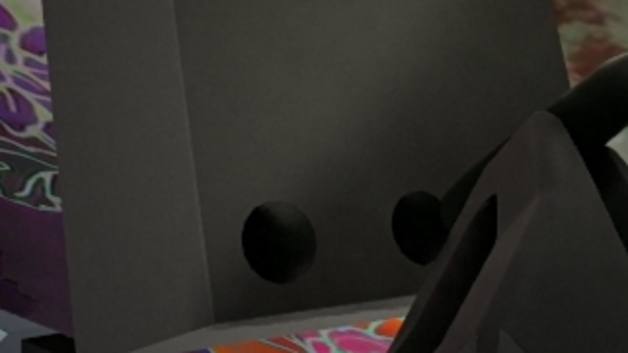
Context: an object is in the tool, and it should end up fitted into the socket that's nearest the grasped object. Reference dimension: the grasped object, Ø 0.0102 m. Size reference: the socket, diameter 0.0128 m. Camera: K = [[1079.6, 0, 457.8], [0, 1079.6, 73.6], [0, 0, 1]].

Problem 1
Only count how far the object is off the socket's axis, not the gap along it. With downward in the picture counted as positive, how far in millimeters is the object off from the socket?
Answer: +0.7 mm
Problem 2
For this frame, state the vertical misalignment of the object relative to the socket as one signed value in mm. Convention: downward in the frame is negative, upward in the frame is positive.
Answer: -0.7 mm
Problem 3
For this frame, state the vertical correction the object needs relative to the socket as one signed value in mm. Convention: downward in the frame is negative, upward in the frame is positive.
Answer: +0.7 mm
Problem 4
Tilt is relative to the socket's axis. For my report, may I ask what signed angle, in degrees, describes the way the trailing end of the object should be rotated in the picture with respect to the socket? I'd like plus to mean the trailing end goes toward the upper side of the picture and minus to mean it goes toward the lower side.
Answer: -12°
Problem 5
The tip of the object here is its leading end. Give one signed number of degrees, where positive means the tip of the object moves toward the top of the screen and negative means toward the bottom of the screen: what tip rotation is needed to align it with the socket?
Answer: 12
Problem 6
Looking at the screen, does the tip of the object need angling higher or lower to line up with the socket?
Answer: Higher
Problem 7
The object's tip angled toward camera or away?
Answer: away
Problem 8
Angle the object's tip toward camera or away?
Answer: toward
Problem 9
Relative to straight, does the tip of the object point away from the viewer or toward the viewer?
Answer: away
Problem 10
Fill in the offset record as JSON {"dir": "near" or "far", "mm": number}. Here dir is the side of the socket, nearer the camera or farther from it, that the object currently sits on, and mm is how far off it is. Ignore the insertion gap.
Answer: {"dir": "near", "mm": 1.7}
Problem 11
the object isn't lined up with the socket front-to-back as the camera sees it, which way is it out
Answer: forward, toward the camera
